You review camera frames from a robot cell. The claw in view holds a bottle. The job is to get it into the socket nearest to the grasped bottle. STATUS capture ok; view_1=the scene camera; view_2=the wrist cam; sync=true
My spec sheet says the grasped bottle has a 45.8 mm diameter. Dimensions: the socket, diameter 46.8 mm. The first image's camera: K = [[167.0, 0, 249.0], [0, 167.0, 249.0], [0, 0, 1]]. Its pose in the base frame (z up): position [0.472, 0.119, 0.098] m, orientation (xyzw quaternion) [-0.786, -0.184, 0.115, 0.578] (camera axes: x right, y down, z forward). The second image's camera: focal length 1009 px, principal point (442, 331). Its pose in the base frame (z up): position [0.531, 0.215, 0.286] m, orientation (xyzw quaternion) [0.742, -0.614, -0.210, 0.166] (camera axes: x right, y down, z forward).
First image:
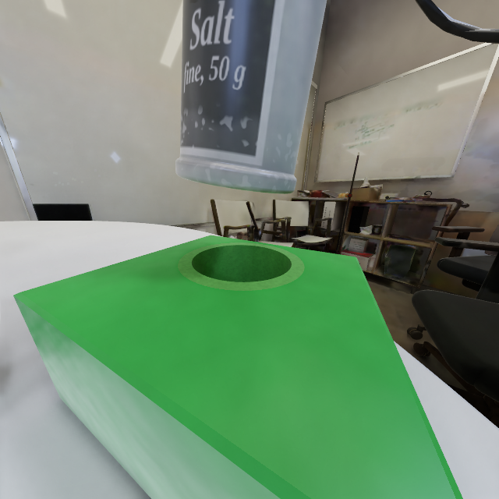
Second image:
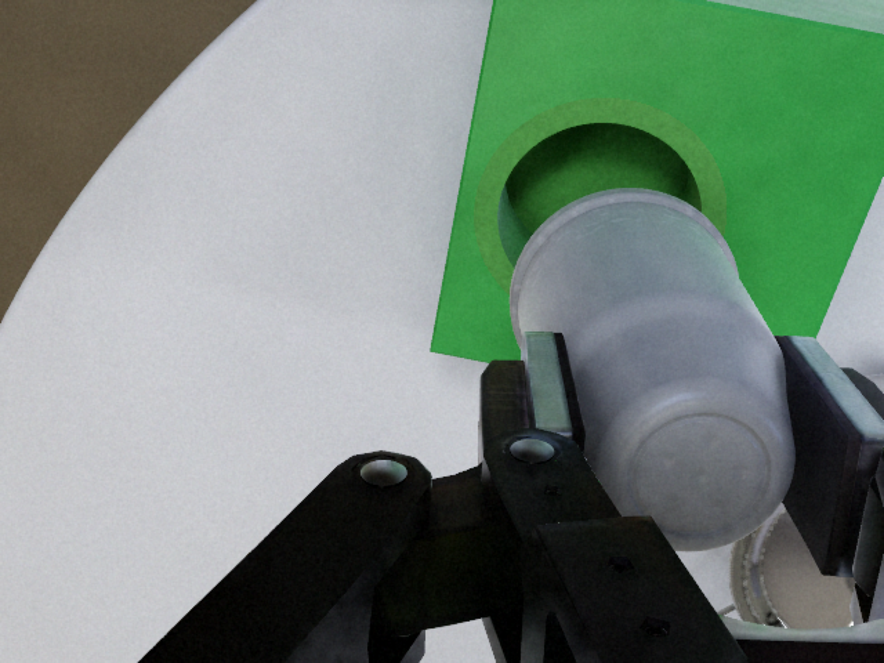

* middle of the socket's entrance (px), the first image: (242, 258)
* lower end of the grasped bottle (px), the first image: (237, 183)
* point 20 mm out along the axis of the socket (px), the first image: (243, 217)
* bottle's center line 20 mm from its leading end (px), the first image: (243, 124)
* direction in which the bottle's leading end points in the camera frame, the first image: [-0.14, 0.90, 0.42]
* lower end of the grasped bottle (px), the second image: (621, 295)
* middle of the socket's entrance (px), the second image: (598, 220)
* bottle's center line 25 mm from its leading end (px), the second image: (641, 344)
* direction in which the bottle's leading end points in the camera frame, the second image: [0.01, -0.38, 0.92]
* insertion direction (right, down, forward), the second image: [0.11, -0.51, 0.86]
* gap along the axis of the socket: 34 mm
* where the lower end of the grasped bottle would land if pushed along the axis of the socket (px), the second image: (614, 227)
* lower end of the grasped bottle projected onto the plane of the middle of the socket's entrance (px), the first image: (236, 260)
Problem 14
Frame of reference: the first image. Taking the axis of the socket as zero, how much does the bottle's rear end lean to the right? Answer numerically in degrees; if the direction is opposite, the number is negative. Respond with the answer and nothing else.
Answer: 6
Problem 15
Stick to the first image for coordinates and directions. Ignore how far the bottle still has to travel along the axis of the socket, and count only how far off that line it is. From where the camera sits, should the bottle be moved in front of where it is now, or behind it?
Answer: behind
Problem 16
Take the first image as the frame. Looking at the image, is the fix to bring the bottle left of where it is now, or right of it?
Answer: The fix is to bring it right.
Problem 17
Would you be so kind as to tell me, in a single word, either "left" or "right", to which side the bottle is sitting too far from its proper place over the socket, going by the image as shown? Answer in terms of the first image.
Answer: left
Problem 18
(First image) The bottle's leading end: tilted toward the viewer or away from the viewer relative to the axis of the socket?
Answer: away
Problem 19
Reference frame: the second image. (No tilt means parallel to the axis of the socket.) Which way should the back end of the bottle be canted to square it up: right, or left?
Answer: It should be canted left.
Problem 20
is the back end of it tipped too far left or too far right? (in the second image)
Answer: right
